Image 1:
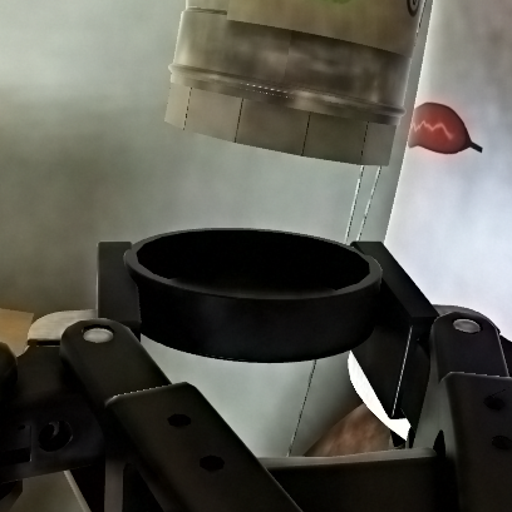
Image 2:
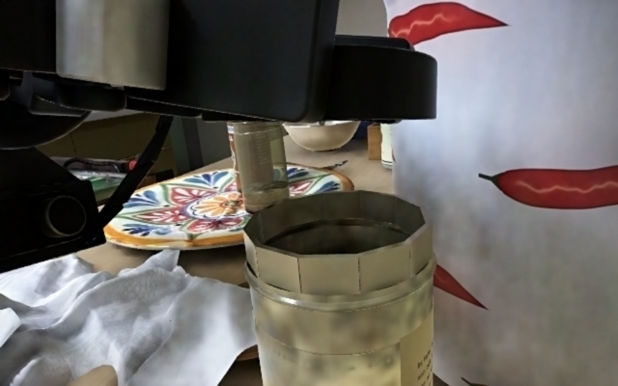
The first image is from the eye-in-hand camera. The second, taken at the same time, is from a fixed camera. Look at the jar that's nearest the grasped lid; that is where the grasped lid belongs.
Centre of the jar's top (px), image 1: (277, 140)
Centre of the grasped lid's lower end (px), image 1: (253, 258)
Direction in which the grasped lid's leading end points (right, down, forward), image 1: [0.02, -0.98, -0.22]
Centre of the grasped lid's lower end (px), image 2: (318, 120)
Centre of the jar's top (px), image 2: (335, 217)
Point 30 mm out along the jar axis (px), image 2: (326, 87)
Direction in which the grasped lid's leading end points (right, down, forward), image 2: [0.01, 0.99, 0.17]
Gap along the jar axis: 23 mm
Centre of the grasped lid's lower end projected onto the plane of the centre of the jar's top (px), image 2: (325, 217)
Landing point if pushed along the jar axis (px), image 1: (276, 141)
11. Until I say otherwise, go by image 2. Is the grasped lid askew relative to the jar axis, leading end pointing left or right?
Left
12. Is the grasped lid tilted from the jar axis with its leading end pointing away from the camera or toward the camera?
Toward
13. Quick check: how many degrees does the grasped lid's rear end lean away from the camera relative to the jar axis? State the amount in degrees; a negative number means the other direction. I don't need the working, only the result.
7.1
